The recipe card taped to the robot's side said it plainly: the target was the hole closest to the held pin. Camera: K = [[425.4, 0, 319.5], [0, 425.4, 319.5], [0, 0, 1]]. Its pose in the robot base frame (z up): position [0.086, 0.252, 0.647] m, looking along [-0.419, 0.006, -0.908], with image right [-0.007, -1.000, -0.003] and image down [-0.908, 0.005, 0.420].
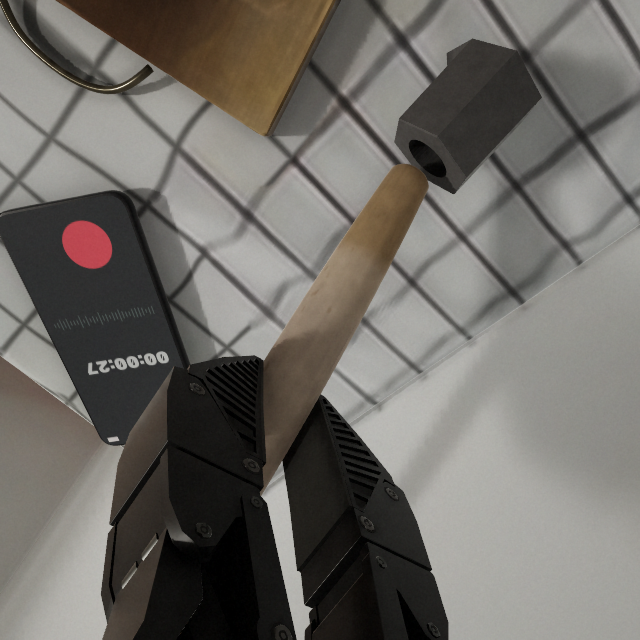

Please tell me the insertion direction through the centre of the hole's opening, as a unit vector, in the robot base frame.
[0.68, -0.69, -0.27]

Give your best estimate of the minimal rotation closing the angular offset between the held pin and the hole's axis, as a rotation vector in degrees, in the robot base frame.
[-12, -8, -8]

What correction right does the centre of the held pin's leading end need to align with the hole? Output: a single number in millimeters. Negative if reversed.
0

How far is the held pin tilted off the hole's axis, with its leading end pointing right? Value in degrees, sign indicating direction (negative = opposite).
-11

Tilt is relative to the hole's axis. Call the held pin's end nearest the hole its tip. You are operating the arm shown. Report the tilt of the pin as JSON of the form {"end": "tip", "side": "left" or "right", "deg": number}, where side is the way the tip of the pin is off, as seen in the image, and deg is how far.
{"end": "tip", "side": "left", "deg": 11}

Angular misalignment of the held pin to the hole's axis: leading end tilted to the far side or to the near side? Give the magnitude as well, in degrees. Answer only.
Far side, 12 deg

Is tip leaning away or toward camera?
away

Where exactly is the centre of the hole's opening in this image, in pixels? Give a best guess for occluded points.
(427, 159)

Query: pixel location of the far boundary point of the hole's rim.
(420, 165)

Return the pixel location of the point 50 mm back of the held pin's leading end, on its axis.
(354, 271)

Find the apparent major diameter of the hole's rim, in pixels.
49 px

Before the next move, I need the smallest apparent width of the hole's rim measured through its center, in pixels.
20 px

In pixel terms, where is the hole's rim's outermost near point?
(434, 151)

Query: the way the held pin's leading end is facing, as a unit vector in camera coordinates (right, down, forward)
[0.51, -0.85, 0.15]

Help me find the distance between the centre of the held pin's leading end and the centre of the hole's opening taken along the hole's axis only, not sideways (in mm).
9 mm

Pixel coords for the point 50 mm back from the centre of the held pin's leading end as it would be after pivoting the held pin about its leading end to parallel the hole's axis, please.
(332, 260)

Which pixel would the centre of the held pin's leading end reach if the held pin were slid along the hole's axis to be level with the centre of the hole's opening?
(426, 158)
